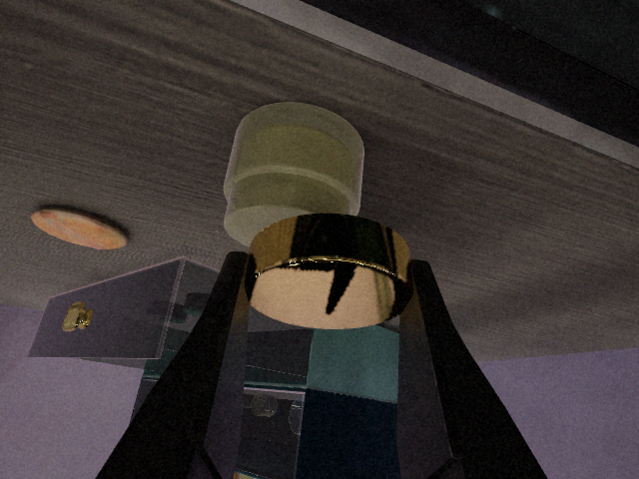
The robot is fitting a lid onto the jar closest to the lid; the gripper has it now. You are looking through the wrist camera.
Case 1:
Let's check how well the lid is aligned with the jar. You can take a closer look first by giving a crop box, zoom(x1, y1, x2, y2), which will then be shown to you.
zoom(160, 70, 530, 440)
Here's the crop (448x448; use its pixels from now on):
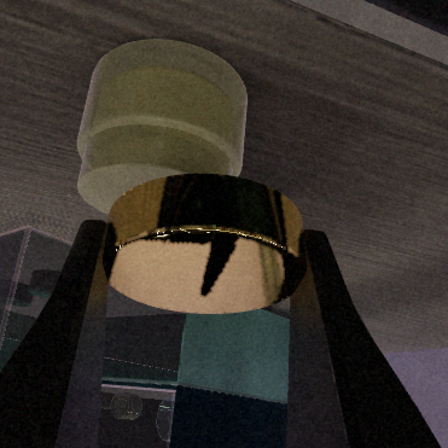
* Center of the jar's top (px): [153, 201]
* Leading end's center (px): [204, 229]
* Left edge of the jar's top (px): [77, 191]
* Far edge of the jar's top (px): [153, 227]
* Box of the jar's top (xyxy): [76, 165, 229, 228]
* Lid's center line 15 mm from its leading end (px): [203, 277]
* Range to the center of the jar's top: 15.5 cm
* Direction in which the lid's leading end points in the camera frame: [0.04, -0.85, 0.53]
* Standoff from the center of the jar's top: 11.2 mm
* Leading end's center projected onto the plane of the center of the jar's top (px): [208, 194]
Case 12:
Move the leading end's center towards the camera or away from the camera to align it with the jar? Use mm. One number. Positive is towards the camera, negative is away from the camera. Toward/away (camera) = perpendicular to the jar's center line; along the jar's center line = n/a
-11.0
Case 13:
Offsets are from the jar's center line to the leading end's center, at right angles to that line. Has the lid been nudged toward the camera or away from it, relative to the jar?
Toward it
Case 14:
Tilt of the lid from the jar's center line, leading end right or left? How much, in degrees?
Left, 3°
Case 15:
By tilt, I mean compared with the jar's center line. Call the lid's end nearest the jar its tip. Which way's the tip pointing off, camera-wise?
Away from the camera.
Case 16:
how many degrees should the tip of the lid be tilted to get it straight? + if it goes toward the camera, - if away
+9°
